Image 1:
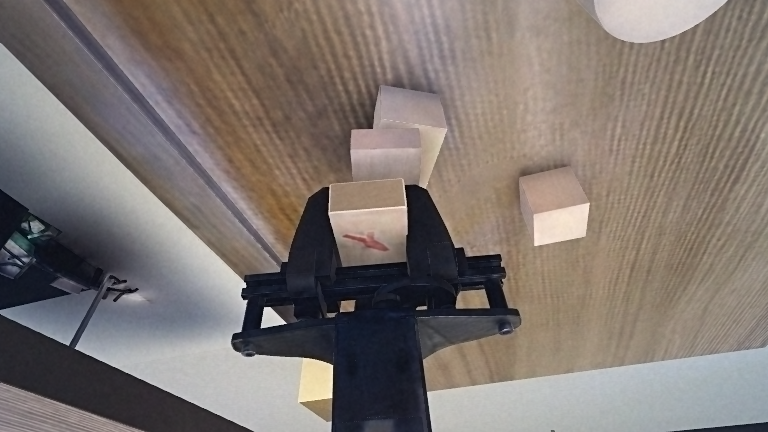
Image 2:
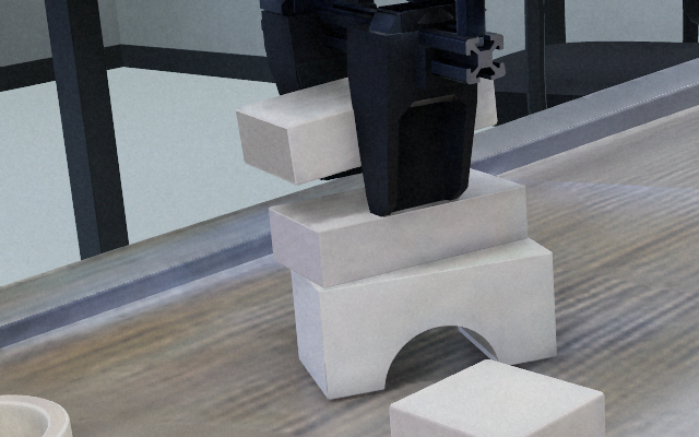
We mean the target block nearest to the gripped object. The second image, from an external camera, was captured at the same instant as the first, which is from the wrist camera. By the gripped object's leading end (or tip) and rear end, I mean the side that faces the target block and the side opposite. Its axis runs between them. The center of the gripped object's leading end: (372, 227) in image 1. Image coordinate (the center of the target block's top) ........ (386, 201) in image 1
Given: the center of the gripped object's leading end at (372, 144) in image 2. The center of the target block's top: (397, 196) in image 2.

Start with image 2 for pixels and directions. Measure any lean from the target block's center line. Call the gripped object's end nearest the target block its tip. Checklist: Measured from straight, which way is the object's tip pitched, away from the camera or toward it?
The tip is pitched 3.7° away from the camera.
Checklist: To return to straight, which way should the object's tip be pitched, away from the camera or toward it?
The tip should be pitched 3.7° toward the camera.
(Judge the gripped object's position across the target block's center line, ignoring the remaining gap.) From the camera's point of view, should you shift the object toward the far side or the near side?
The near side
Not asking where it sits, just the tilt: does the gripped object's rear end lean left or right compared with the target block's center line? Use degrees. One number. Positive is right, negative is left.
-3.0
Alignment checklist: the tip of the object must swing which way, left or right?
left
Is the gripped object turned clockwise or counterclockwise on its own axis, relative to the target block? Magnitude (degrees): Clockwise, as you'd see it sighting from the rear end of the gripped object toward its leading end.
Counterclockwise, 2.7°
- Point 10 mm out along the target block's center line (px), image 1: (387, 217)
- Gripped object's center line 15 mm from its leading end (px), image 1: (374, 255)
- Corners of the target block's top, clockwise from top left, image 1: (349, 149), (422, 147), (415, 242), (358, 243)
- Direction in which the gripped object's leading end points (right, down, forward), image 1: [-0.06, -0.78, 0.62]
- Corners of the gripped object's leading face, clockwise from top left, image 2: (243, 164), (436, 107), (499, 124), (296, 187)
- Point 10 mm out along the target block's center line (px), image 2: (394, 158)
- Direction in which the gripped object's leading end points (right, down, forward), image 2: [0.13, 0.93, 0.33]
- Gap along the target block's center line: 13.2 mm
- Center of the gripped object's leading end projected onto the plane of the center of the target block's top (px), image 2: (375, 193)
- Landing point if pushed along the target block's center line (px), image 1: (372, 206)
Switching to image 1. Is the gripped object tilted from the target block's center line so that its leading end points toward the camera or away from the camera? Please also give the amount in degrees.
Toward, 4.4°
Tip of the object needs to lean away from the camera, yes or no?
Yes
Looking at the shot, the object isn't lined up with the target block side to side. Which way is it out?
Left
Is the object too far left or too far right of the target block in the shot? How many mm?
Left, 6.5 mm
